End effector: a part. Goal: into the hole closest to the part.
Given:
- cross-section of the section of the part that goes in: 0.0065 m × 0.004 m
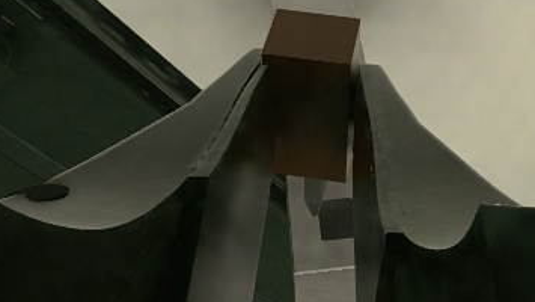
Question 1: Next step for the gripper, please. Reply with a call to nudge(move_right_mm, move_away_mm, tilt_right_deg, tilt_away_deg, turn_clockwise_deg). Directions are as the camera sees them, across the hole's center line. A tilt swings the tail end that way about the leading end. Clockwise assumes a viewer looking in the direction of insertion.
nudge(5.0, -0.2, -1, 0, -16)
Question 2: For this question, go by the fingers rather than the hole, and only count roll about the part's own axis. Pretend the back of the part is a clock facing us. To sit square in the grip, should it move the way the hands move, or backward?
It should move backward, 7.2°.
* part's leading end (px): (315, 210)
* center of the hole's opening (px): (337, 218)
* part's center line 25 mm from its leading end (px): (315, 139)
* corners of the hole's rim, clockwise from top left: (316, 201), (352, 197), (358, 237), (321, 241)
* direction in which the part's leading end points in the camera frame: [-0.03, 0.75, 0.66]
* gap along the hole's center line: 3.3 mm
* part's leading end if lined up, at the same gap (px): (337, 210)
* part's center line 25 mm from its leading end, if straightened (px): (313, 139)
